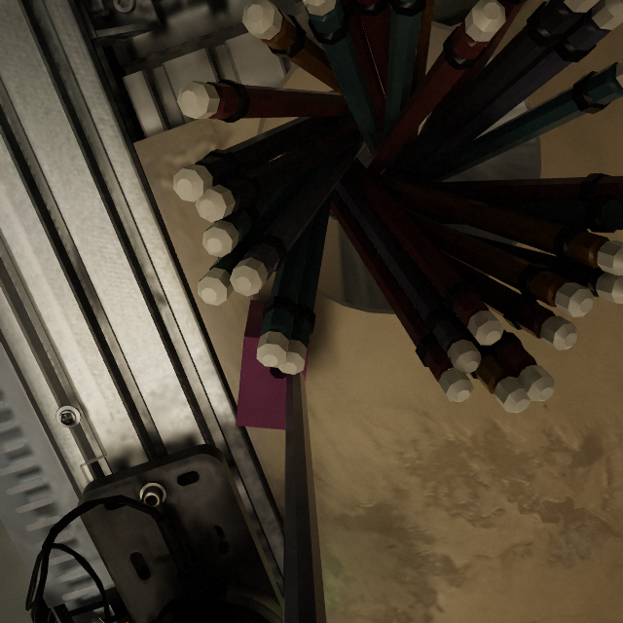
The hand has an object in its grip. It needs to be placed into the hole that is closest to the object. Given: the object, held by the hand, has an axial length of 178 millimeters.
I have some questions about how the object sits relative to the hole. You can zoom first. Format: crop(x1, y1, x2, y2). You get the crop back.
crop(270, 310, 380, 420)
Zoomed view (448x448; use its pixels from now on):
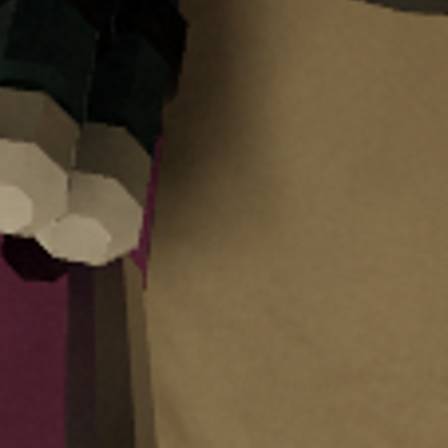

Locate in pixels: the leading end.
(103, 280)

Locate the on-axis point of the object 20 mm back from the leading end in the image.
(106, 344)

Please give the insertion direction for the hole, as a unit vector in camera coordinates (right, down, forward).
[-0.04, -0.27, 0.96]

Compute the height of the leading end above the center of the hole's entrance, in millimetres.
17 mm

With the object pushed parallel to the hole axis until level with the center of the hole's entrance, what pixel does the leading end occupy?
(100, 217)

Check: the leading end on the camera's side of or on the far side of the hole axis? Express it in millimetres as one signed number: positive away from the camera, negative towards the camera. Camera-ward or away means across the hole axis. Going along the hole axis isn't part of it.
-3

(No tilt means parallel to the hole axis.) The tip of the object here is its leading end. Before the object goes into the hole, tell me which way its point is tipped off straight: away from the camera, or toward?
Away

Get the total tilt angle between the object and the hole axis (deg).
5.7°
